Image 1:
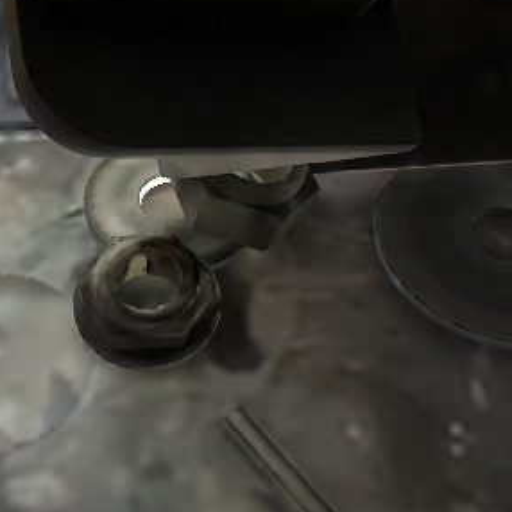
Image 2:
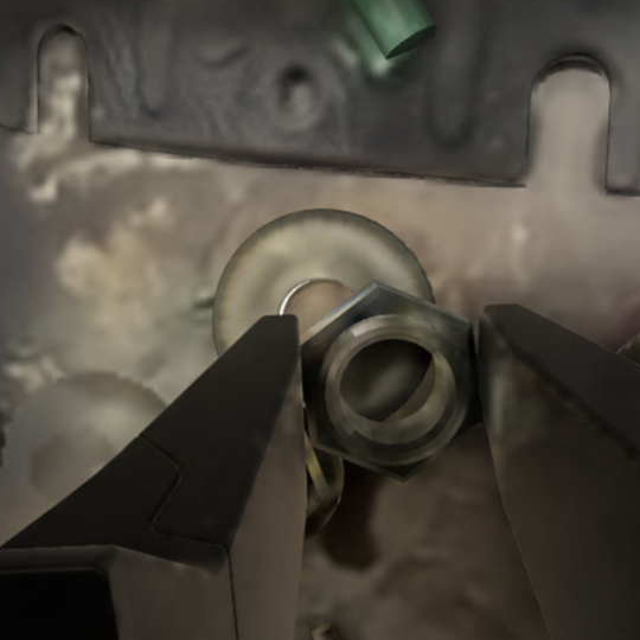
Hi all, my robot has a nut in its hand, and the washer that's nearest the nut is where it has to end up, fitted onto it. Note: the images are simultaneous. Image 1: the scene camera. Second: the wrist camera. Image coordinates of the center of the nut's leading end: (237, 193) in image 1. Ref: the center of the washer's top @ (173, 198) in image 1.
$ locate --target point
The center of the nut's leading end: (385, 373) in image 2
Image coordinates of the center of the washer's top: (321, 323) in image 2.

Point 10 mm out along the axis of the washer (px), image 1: (175, 155)
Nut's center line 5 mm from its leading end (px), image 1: (246, 173)
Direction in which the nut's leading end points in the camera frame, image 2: [0.03, -0.13, 0.99]
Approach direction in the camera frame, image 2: [0.22, -0.07, 0.97]
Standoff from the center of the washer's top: 5.3 mm
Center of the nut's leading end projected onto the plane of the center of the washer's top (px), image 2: (390, 367)
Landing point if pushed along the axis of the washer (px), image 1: (234, 215)

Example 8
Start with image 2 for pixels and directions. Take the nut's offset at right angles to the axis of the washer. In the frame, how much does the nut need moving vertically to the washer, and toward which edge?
5.5 mm, toward the top edge

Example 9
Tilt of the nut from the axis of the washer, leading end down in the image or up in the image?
Up

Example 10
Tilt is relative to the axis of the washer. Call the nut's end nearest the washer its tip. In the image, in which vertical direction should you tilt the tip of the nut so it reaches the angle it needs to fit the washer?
Down
